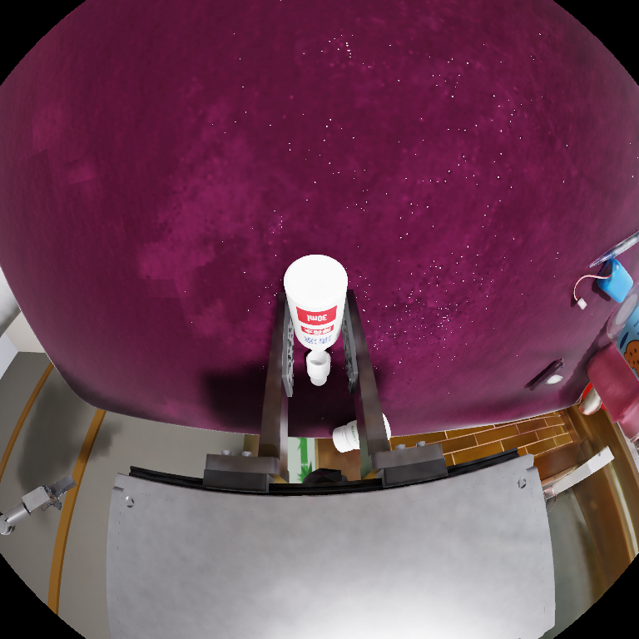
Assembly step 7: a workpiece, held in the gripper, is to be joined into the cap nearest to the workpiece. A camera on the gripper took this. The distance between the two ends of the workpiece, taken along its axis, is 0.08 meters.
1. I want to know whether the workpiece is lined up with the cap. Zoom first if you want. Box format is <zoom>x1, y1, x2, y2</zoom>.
<zoom>250, 270, 370, 390</zoom>
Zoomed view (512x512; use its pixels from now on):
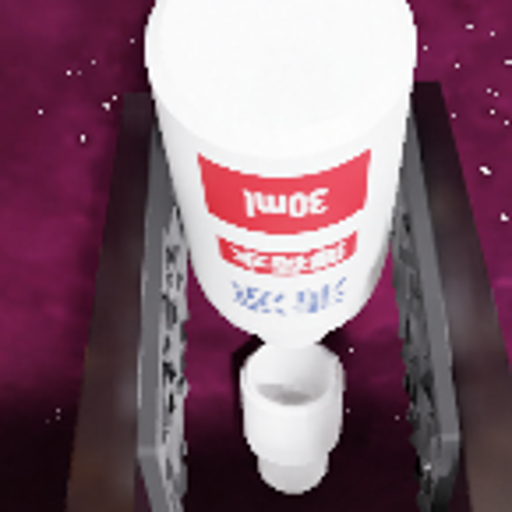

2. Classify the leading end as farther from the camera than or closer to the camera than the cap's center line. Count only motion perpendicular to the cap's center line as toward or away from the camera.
closer

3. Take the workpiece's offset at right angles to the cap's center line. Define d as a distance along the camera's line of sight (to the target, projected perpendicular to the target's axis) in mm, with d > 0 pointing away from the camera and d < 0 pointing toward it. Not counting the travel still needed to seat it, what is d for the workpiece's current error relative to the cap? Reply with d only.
-3.4

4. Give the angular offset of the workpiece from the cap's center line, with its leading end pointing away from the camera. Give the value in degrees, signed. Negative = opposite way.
23.6

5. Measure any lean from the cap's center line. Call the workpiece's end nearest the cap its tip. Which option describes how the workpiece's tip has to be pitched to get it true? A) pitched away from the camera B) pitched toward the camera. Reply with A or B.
B

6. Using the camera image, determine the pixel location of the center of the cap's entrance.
(292, 372)

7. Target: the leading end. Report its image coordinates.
(291, 308)

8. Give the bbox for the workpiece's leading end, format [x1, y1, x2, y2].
[247, 268, 334, 350]

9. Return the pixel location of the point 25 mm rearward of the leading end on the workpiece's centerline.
(288, 246)

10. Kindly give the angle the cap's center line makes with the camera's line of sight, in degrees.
41.4

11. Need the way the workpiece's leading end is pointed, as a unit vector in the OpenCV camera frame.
[0.01, 0.44, 0.90]

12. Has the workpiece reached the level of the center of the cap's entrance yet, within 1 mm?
no

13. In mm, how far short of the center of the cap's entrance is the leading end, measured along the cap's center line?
19.8 mm

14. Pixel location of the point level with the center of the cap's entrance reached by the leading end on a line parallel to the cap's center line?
(291, 387)

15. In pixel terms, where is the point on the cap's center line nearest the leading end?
(291, 293)
